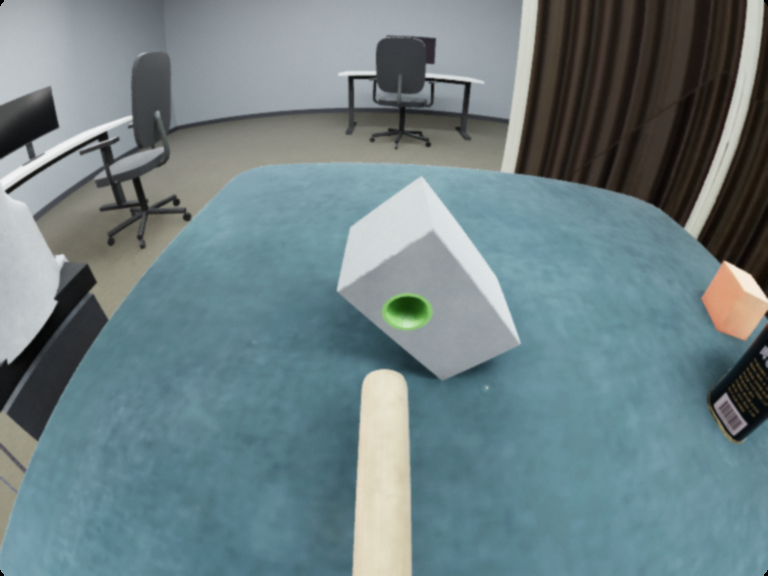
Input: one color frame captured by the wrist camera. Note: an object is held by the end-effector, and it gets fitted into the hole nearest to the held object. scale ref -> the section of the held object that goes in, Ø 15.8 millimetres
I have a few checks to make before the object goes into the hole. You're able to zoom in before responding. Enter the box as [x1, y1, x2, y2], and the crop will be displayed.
[190, 140, 530, 480]
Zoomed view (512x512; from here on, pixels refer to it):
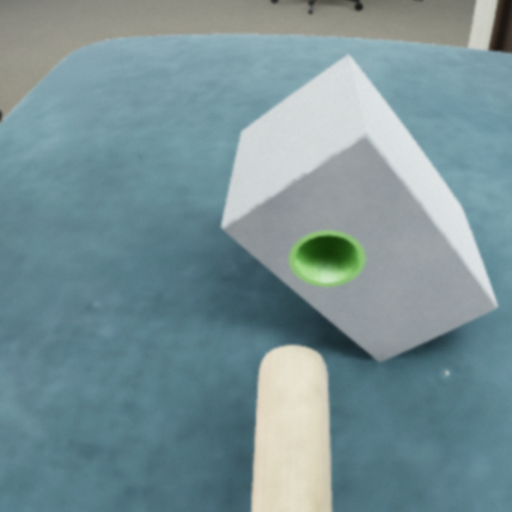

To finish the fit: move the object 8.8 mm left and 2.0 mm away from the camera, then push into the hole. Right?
Not yet. That move goes the wrong way. Move the object 8.8 mm right and 2.0 mm away from the camera. Then guide it straight in.
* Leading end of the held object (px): x=293, y=358
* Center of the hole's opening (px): x=327, y=260
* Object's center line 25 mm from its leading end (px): x=291, y=456
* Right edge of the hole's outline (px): x=360, y=259
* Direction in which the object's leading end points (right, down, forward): [0.02, -0.62, 0.78]
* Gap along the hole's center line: 34.8 mm
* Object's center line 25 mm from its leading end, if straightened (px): x=291, y=457
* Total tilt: 1 degree
